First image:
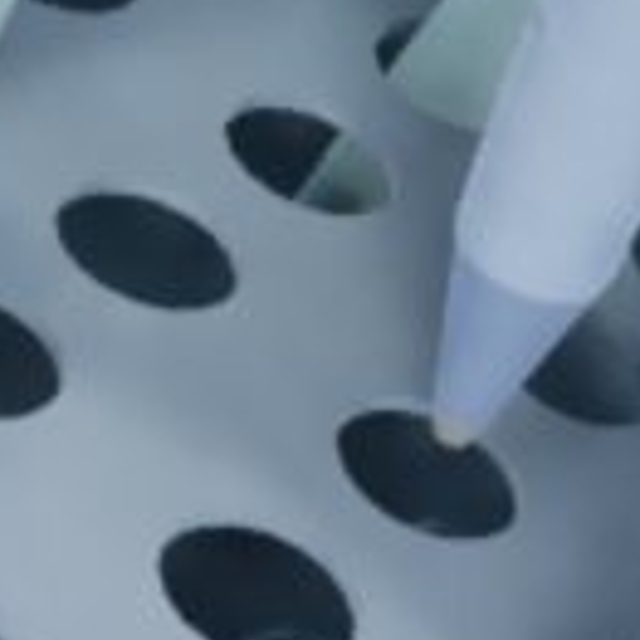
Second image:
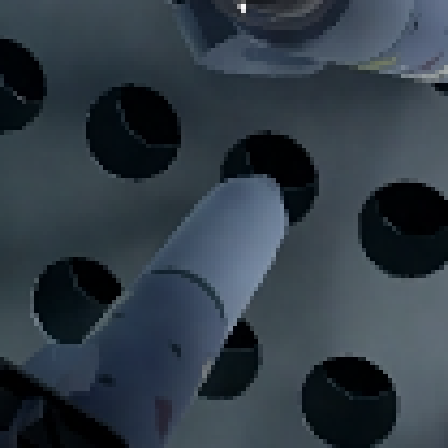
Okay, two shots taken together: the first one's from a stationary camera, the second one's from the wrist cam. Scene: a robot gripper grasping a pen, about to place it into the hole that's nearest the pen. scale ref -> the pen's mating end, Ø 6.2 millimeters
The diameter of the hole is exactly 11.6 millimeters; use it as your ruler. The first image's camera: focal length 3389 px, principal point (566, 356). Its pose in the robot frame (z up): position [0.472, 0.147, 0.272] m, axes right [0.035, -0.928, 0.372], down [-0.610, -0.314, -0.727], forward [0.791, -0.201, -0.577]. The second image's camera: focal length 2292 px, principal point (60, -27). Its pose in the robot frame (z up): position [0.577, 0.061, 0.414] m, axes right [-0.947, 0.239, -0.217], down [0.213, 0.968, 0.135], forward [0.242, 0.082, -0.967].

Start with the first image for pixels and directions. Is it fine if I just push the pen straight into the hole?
Not yet. Tilt the pen's back end 3° toward the camera, pivoting on its leading end. Then guide it straight in.
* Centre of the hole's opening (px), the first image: (430, 468)
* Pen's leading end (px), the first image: (450, 435)
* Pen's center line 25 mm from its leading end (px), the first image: (606, 84)
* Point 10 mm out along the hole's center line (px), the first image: (491, 343)
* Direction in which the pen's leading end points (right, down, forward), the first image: [-0.35, 0.77, 0.53]
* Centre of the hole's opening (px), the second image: (268, 181)
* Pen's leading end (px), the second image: (268, 185)
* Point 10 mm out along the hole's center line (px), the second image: (257, 201)
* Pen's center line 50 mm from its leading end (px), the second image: (173, 319)
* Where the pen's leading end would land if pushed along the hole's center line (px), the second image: (271, 179)
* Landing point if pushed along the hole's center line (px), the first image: (432, 473)
